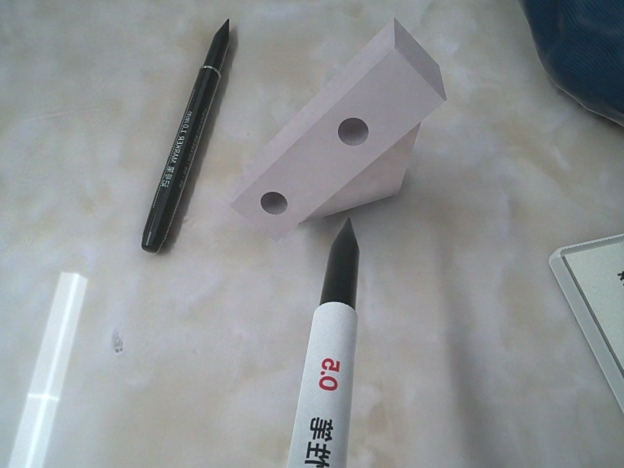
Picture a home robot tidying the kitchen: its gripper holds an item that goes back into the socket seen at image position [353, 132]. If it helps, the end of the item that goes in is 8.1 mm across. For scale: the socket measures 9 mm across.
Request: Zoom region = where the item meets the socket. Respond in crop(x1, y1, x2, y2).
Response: crop(230, 50, 510, 330)
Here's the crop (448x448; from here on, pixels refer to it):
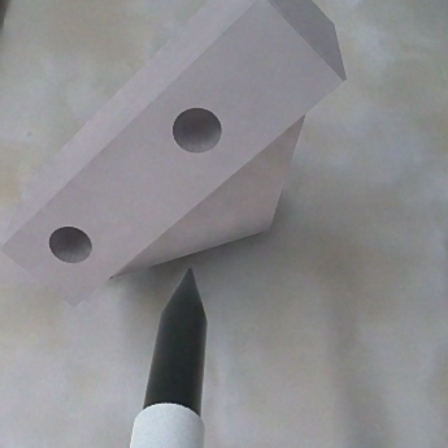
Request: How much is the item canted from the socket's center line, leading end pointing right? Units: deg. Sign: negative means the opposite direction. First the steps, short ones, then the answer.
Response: Leading end at (190, 267)
30 mm back along its center line: (175, 381)
If it were straight, that would be at (177, 382)
The difference has a component of 2.3 px left
At about 6.71 px/mm, that's 2.3 / 6.71 = 0.3 mm
Its back end leans asin(0.3 / 30) = 1° that way, so its leading end points right
=> 1
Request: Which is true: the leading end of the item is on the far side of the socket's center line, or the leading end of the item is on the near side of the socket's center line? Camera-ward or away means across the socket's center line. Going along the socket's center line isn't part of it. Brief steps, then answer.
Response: Leading end at (190, 267), socket at (197, 130)
Gap along the axis ≈ 18.0 mm
Pushed straight in, it lands at (195, 215)
Its miss has a component of 83.7 px to the far side
Scale that way ≈ 4.7 px/mm
Offset = 83.7 / 4.7 = 17.8 mm
=> far side
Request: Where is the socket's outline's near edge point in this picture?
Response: (199, 107)
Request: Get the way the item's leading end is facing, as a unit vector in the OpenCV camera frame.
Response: [0.13, -0.59, 0.80]
